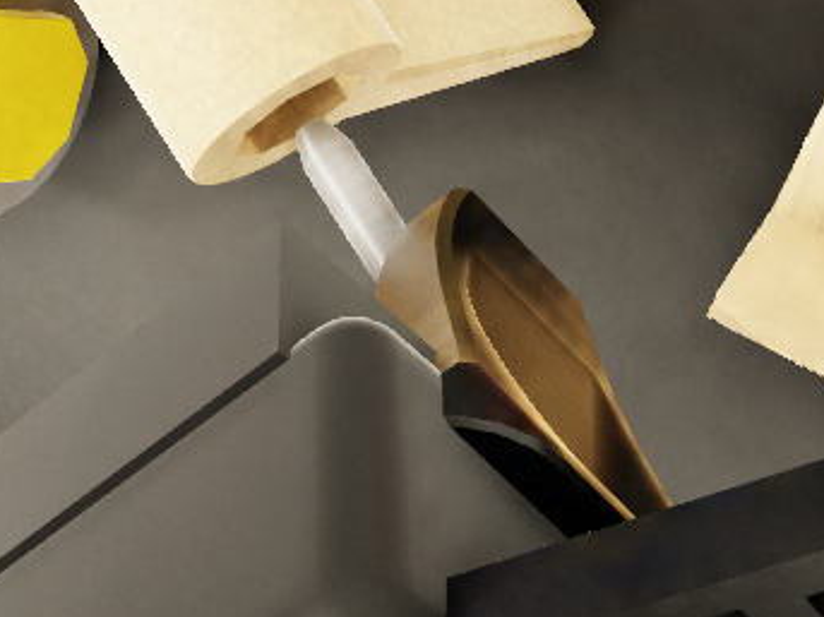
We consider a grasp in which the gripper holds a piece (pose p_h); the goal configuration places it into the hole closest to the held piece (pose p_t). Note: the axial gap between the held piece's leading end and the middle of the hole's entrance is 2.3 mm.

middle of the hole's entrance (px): [297, 115]
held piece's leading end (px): [308, 125]
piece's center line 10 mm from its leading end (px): [357, 202]
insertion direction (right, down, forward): [-0.54, -0.84, 0.09]
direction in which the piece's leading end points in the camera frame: [-0.54, -0.84, 0.11]
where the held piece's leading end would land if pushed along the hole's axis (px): [297, 108]

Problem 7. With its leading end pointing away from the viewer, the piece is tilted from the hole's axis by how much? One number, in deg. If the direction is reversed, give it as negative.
0.7

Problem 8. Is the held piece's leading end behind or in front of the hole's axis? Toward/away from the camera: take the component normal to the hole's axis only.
in front
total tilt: 0.7 degrees
